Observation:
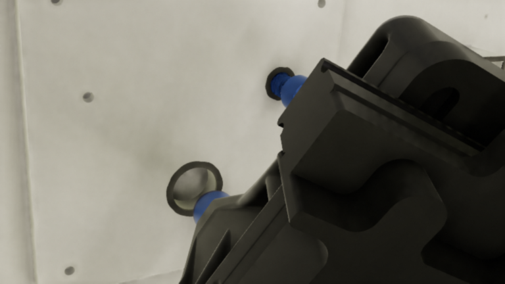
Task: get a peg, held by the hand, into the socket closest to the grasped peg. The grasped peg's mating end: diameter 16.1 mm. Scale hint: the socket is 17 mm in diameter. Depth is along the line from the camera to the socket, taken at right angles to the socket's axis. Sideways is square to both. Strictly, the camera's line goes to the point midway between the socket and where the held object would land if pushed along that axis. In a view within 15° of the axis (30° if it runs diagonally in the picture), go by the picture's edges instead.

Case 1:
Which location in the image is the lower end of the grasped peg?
[214, 211]
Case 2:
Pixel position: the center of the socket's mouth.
[195, 189]
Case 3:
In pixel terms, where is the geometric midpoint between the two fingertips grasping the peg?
[231, 219]
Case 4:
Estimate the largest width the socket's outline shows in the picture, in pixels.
48 px
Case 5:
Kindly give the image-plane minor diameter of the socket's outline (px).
38 px
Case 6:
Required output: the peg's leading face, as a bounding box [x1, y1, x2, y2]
[192, 190, 235, 233]
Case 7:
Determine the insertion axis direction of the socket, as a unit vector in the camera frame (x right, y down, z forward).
[-0.47, -0.36, 0.81]
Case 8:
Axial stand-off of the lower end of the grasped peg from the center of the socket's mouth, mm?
6 mm
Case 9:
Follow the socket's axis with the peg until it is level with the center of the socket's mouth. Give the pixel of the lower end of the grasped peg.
[208, 204]
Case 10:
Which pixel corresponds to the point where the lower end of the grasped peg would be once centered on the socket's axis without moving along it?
[201, 196]
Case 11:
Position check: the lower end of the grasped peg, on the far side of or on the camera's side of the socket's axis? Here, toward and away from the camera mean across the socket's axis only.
Far side
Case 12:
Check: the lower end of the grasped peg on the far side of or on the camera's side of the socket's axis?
Far side
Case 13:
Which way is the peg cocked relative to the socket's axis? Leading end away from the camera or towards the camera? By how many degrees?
Away, 18°
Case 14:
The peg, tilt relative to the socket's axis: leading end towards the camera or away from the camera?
Away
